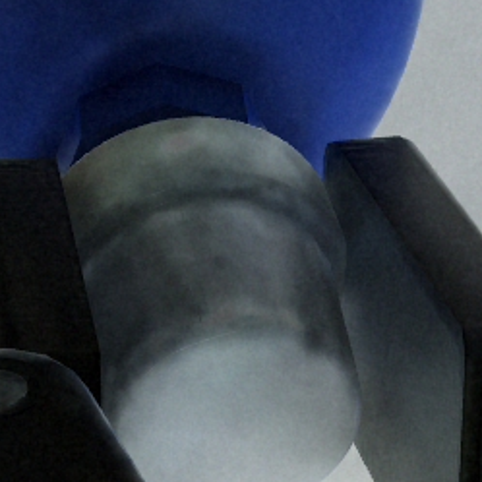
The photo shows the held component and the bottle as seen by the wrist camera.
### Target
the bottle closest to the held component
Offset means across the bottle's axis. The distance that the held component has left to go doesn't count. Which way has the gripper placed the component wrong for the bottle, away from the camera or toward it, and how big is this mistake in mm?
Toward the camera, 1.7 mm.
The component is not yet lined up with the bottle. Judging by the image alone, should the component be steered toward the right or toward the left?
Toward the left
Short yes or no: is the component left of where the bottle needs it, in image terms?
No
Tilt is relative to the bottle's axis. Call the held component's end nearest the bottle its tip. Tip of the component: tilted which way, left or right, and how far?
6° to the left
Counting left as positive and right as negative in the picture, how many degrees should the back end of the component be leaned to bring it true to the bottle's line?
6°
